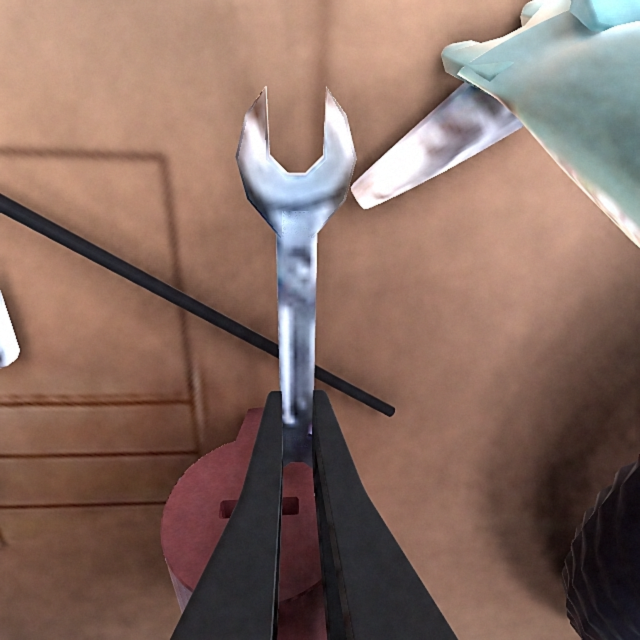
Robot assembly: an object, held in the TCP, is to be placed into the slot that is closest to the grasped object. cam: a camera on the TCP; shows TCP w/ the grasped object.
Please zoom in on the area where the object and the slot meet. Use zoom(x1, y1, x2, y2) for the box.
zoom(150, 290, 430, 570)
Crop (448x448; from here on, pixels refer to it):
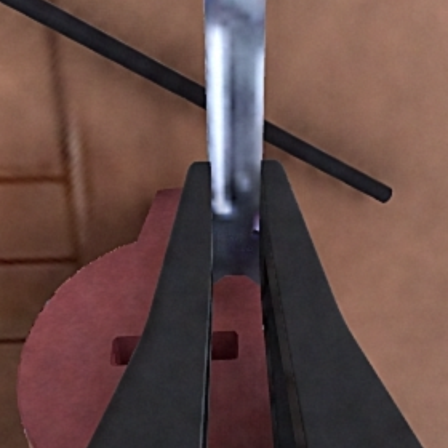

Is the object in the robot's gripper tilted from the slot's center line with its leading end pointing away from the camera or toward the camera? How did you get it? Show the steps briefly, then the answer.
If it were straight, the object would be seen about 36° from end-on
It's seen about 39° from end-on
Its tail end leans 39 - 36 = 3° away from the camera, so its leading end points toward the camera
Answer: toward

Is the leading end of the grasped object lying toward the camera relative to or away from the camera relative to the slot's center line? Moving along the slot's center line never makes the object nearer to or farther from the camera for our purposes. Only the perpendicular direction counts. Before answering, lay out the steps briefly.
Leading end at (235, 323), slot at (175, 347)
Gap along the axis ≈ 3.7 mm
Pushed straight in, it lands at (235, 334)
Its miss has a component of 7.1 px away from the camera
Scale that way ≈ 4.48 px/mm
Offset = 7.1 / 4.48 = 1.6 mm
Answer: away

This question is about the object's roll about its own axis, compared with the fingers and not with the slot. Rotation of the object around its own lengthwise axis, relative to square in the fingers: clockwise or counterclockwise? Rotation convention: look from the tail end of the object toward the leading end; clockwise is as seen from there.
clockwise

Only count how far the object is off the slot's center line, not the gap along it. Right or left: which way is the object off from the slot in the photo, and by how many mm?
Right, 11.9 mm

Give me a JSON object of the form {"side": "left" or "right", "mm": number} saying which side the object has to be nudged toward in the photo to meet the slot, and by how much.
{"side": "left", "mm": 11.9}

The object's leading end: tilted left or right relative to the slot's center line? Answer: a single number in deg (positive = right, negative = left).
-1

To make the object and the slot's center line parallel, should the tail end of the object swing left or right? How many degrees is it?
left, 1°
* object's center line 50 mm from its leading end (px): (235, 113)
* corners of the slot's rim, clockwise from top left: (112, 336), (237, 330), (238, 359), (109, 366)
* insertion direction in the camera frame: [-0.01, 0.83, 0.55]
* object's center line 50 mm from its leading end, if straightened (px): (231, 122)
